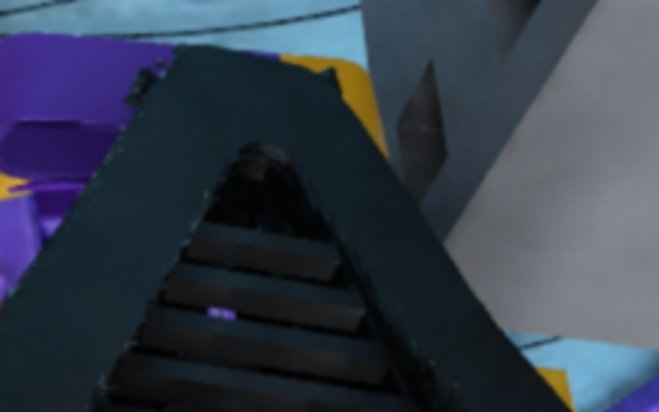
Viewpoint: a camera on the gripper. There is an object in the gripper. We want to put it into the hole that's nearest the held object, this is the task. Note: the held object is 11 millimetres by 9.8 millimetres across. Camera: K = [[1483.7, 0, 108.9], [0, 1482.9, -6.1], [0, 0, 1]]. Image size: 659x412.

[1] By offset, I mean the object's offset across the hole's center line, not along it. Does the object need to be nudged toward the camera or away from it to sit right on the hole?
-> Toward it

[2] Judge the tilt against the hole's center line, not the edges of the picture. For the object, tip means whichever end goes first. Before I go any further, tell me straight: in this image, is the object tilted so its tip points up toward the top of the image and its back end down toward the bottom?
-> Yes

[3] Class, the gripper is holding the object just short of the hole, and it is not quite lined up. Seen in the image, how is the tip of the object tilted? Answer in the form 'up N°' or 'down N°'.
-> up 3.0°

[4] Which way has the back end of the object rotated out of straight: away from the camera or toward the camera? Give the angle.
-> Toward the camera, 2.8°

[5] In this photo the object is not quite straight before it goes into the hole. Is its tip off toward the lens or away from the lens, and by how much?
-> Away from the lens, 2.8°
